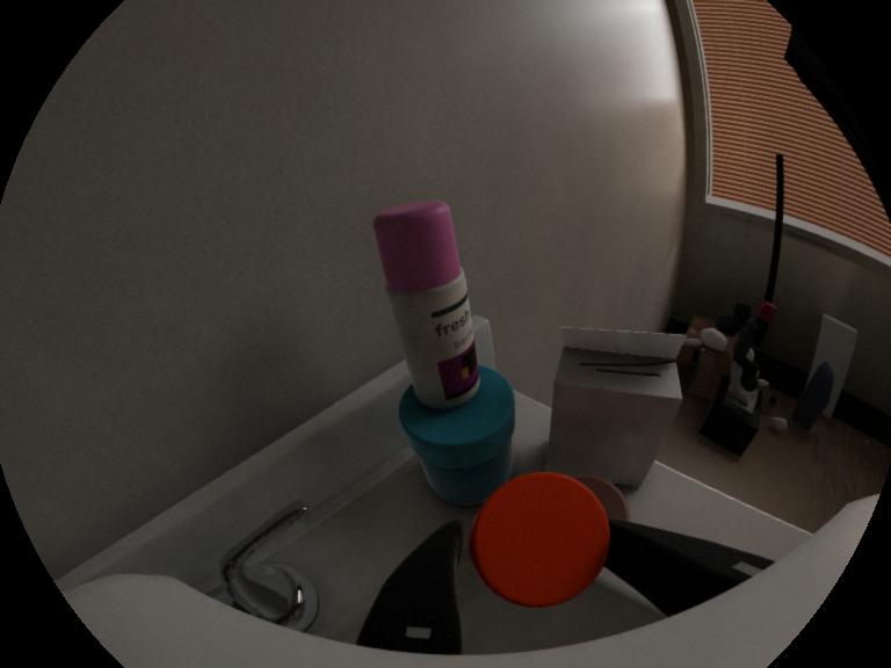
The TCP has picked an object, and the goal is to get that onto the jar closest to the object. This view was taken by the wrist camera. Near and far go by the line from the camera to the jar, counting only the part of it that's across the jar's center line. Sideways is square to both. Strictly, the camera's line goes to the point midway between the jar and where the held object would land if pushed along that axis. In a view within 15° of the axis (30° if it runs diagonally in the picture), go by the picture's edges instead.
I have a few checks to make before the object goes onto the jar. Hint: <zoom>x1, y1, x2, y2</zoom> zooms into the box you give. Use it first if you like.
<zoom>300, 298, 670, 668</zoom>
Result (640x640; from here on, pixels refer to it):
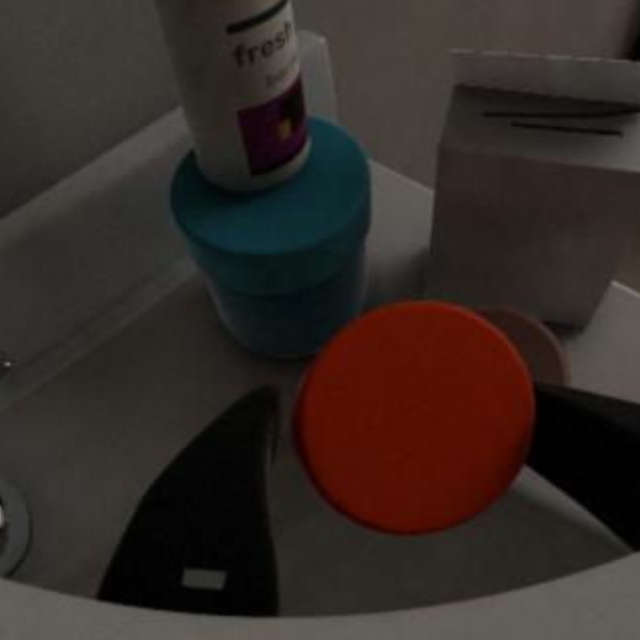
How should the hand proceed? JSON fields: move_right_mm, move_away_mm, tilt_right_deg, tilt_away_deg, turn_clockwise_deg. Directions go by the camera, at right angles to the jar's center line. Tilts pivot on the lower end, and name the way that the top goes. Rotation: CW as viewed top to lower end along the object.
{"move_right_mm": 17.6, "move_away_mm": 25.3, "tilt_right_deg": -16, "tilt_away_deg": 12, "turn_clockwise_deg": 0}
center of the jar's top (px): [487, 376]
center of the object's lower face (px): [403, 421]
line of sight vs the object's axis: 15°
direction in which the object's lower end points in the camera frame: [0.00, 0.64, 0.77]
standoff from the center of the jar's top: 16.3 mm
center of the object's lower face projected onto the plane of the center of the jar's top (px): [400, 440]
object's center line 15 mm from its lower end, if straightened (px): [407, 399]
